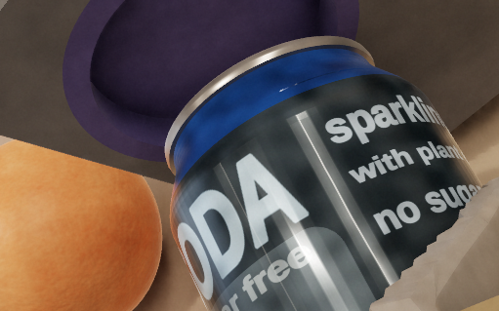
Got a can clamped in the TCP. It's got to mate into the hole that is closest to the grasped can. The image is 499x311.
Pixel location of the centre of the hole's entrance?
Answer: [220, 61]
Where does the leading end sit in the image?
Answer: [270, 114]
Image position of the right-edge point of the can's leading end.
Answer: [371, 61]
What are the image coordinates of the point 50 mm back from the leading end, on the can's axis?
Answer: [368, 295]
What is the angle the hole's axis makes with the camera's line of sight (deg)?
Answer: 48°
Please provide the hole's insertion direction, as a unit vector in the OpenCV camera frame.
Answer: [-0.39, -0.81, 0.45]
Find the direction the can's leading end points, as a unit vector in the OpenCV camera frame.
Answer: [-0.44, -0.85, 0.30]
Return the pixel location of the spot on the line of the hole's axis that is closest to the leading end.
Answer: [237, 97]
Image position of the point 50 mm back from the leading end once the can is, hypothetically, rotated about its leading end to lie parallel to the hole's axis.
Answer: [358, 289]
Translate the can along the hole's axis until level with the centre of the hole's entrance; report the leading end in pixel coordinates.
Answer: [253, 79]
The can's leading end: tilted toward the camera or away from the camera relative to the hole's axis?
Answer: Toward
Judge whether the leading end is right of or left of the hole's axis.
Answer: Right
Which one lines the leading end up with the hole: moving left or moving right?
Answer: Left
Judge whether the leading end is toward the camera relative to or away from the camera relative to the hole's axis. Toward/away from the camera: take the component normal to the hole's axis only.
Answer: Away
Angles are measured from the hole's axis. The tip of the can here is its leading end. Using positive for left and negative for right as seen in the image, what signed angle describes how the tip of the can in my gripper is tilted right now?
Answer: 2°
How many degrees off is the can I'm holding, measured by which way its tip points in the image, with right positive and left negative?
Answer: -2°
